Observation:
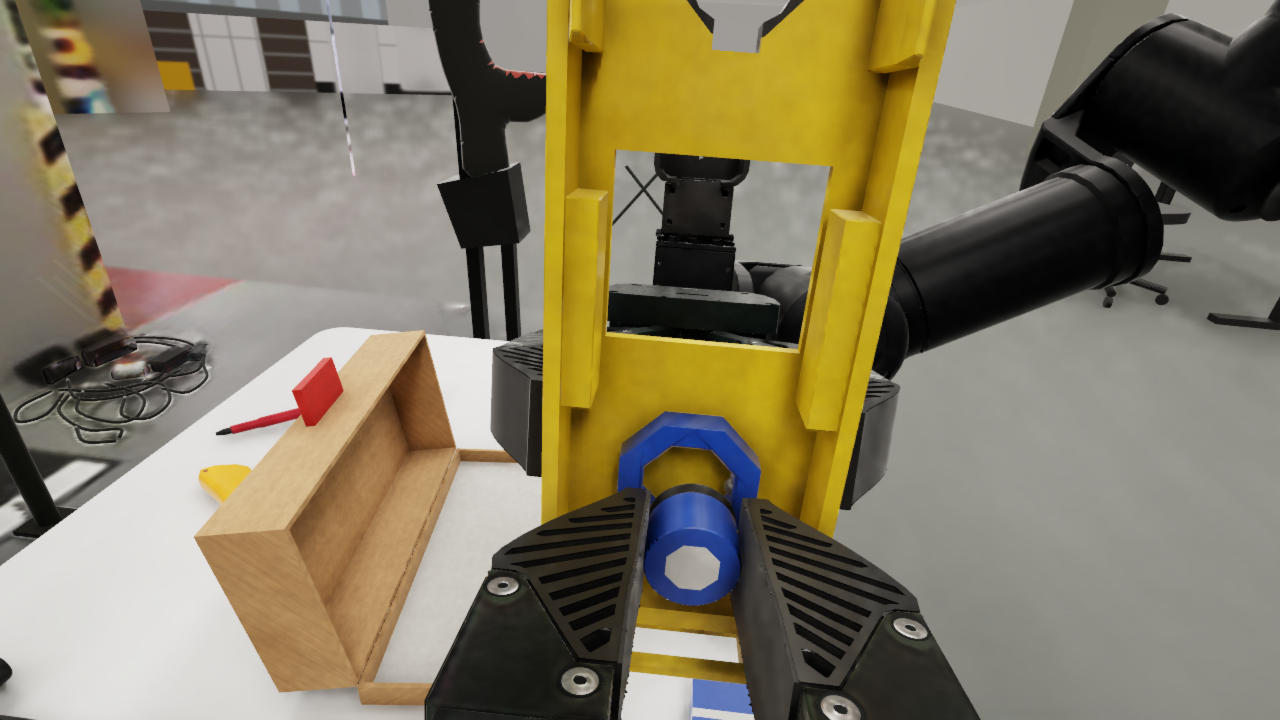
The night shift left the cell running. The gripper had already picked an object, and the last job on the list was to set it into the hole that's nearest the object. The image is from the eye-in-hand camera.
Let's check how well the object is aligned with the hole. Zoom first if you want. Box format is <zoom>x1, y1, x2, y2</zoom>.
<zoom>570, 410, 800, 640</zoom>
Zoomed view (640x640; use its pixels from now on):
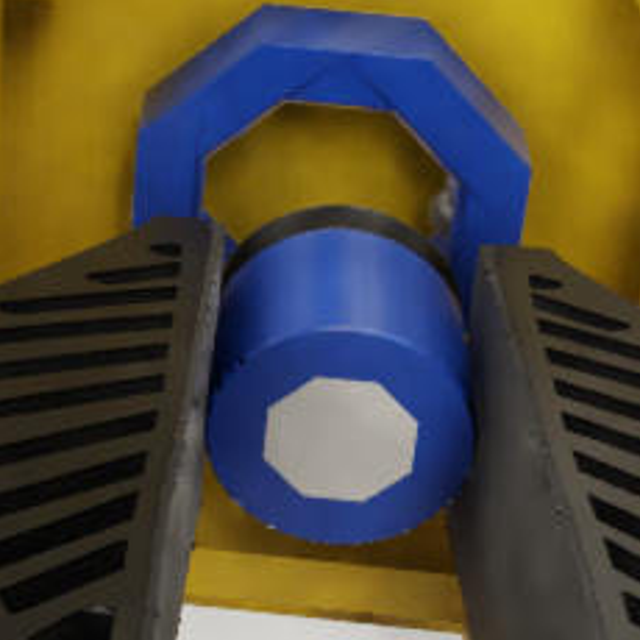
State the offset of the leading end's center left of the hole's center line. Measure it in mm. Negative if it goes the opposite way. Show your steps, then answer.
Leading end at (337, 293), hole at (324, 222)
Gap along the axis ≈ 4.4 mm
Pushed straight in, it lands at (336, 265)
Its miss has a component of 11.1 px right
Scale that way ≈ 10.79 px/mm
Offset = 11.1 / 10.79 = 1.0 mm
Answer: -1.0
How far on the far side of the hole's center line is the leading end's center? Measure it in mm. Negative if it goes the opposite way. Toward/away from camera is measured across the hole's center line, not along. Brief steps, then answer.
Leading end at (337, 293), hole at (324, 222)
Gap along the axis ≈ 4.4 mm
Pushed straight in, it lands at (336, 265)
Its miss has a component of 42.7 px away from the camera
Scale that way ≈ 9.1 px/mm
Offset = 42.7 / 9.1 = 4.7 mm
Answer: +4.7
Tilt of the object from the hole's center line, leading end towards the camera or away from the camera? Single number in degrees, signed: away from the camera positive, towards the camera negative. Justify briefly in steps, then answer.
If it were straight, the object would be seen about 36° from end-on
It's seen about 36° from end-on
Its rear end leans 36 - 36 = 0°
Answer: 0
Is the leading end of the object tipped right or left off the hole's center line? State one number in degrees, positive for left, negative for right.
0
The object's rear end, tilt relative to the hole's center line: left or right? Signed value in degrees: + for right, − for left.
0
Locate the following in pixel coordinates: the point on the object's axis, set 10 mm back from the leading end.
(338, 364)
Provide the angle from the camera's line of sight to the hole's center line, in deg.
34
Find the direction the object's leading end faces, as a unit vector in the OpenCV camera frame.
[0.06, -0.37, 0.93]
